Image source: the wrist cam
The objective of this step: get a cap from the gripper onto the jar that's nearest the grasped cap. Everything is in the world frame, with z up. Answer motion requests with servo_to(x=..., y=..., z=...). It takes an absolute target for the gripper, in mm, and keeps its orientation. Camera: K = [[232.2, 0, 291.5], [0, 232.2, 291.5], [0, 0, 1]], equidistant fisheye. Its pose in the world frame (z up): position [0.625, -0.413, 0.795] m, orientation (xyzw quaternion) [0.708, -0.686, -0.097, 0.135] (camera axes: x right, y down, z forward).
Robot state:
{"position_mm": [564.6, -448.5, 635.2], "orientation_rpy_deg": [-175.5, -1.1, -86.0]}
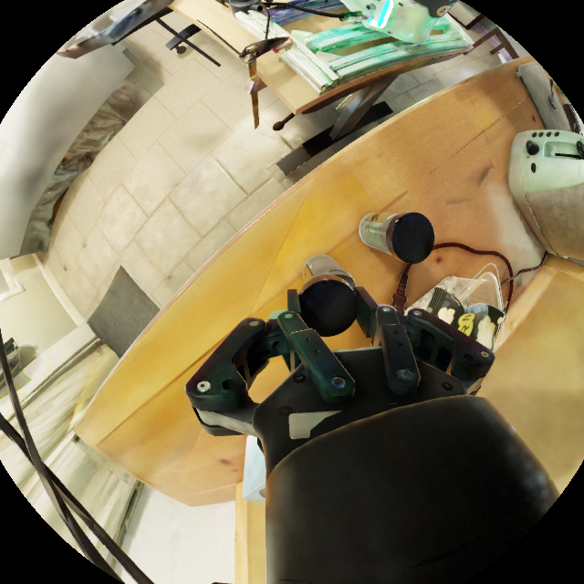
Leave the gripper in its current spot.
servo_to(x=564.6, y=-448.5, z=635.2)
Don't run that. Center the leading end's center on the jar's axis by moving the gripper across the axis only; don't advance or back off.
servo_to(x=564.1, y=-461.0, z=635.2)
